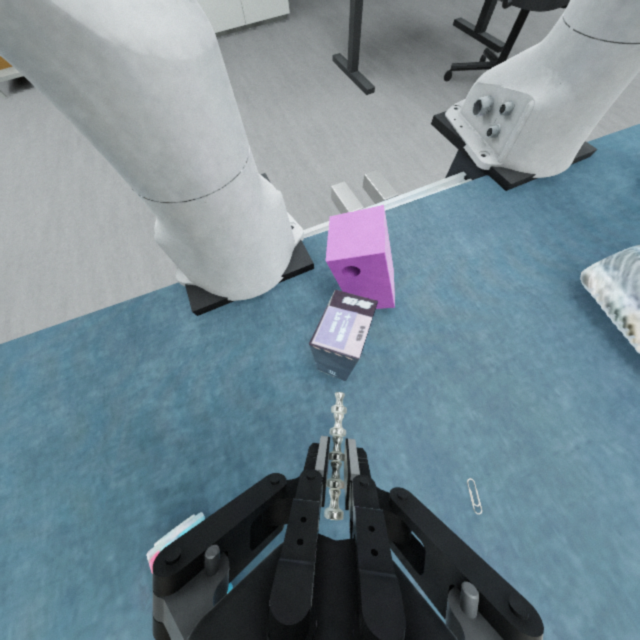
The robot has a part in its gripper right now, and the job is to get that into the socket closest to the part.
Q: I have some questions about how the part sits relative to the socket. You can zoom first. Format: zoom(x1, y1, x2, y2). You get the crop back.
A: zoom(240, 190, 520, 470)
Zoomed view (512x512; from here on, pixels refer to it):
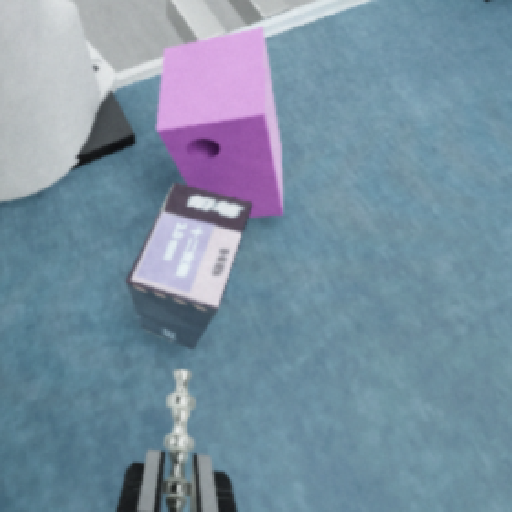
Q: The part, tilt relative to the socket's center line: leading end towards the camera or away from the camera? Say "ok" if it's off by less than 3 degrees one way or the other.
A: away
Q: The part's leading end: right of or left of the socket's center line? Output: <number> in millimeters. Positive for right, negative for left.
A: -4.8
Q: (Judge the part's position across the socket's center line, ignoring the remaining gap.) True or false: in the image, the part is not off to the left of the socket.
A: False
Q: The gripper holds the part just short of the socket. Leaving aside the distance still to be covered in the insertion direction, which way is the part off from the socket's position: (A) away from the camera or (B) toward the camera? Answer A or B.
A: A
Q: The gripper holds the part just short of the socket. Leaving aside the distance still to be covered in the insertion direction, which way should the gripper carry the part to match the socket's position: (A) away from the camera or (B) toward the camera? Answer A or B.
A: B
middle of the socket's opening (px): [203, 149]
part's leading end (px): [182, 370]
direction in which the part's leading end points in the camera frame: [0.09, -0.85, 0.52]
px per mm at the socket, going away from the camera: 1.1
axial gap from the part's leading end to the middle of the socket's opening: 111.2 mm
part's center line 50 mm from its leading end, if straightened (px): [175, 501]
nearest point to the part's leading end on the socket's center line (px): [193, 369]
